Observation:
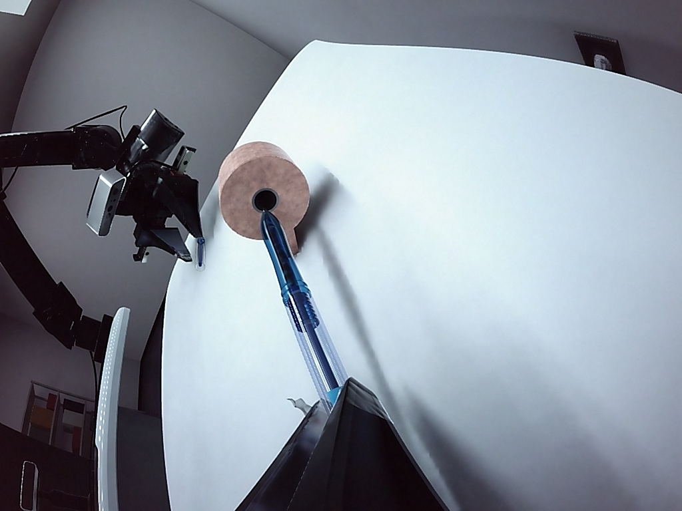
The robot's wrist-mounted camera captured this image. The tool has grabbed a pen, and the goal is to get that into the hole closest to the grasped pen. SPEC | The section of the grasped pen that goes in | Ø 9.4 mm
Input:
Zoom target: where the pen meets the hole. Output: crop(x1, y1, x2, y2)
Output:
crop(220, 170, 320, 270)
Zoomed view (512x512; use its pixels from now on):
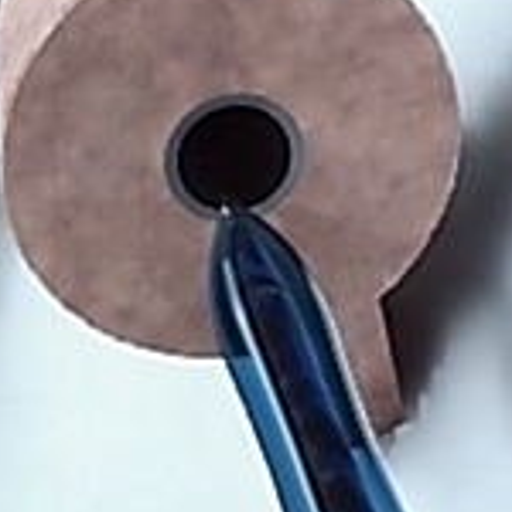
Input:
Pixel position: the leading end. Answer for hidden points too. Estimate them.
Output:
(225, 193)
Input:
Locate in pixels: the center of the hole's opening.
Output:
(234, 159)
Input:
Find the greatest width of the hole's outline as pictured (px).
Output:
117 px
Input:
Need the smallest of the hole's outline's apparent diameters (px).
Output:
104 px
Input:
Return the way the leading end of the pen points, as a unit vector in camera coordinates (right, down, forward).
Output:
[-0.38, -0.67, 0.63]
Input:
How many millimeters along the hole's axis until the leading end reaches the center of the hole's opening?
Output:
2 mm
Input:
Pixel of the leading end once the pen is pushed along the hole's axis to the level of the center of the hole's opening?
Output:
(221, 184)
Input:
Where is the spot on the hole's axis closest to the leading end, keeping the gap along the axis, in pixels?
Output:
(238, 167)
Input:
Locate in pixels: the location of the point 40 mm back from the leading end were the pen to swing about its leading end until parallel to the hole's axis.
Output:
(312, 424)
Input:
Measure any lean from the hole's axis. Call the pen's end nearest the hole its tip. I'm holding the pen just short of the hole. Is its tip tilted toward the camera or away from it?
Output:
Toward the camera.
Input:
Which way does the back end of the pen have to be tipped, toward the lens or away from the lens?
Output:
Toward the lens
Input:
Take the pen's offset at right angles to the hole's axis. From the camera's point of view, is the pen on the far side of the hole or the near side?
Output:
The far side
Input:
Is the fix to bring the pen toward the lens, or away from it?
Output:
Toward the lens, 2 mm.
